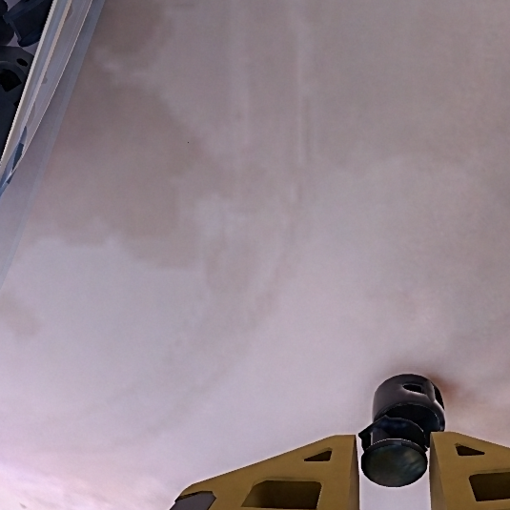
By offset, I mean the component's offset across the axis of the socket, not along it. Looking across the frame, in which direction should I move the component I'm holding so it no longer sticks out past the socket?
To the right.
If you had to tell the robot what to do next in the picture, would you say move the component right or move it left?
I'd say move it right.
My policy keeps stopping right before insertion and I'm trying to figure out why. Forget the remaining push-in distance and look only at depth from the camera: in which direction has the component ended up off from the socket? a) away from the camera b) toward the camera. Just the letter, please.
b
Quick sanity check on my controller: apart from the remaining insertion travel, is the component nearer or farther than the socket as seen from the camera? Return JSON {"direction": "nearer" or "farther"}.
{"direction": "nearer"}
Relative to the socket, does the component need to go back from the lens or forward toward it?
Back from the lens, 2 mm.
